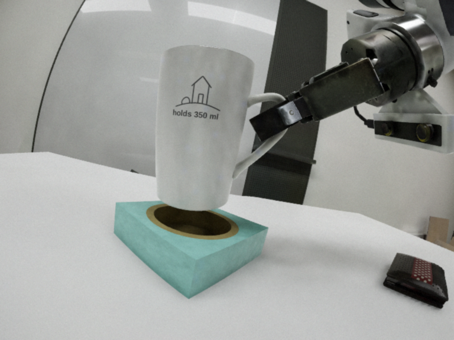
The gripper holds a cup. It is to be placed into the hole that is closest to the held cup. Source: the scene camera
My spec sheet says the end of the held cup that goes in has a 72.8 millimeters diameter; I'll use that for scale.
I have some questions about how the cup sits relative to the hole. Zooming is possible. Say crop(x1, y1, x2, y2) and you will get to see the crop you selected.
crop(0, 40, 280, 320)
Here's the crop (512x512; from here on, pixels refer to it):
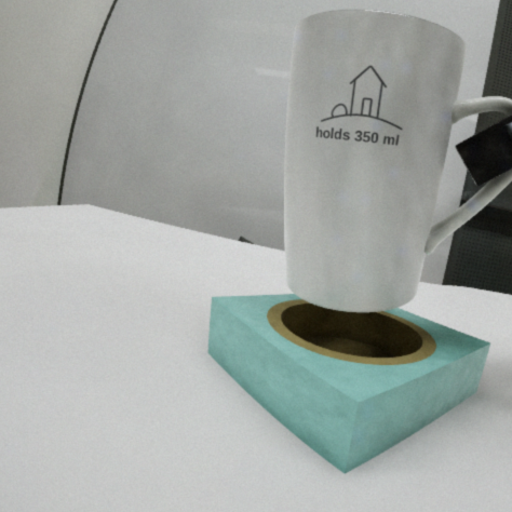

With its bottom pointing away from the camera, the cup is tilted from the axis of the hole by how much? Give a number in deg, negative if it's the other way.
10

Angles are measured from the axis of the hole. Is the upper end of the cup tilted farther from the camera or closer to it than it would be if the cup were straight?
closer

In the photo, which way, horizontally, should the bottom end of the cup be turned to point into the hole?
Left

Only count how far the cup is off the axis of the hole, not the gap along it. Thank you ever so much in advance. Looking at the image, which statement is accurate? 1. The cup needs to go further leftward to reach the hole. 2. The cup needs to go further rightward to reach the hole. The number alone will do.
2

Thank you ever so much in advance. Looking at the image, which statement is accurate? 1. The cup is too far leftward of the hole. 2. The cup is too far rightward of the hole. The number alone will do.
1

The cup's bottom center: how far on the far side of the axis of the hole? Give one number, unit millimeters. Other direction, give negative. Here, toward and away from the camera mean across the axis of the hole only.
2.7
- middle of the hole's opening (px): (352, 326)
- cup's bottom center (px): (351, 283)
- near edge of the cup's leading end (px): (346, 312)
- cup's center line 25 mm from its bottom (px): (355, 238)
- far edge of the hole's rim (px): (355, 307)
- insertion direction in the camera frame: [-0.21, 0.98, 0.06]
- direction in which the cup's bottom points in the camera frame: [-0.13, 0.96, 0.24]
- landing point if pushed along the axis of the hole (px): (344, 323)
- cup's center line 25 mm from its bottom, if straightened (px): (361, 237)
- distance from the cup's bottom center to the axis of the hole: 5.3 mm
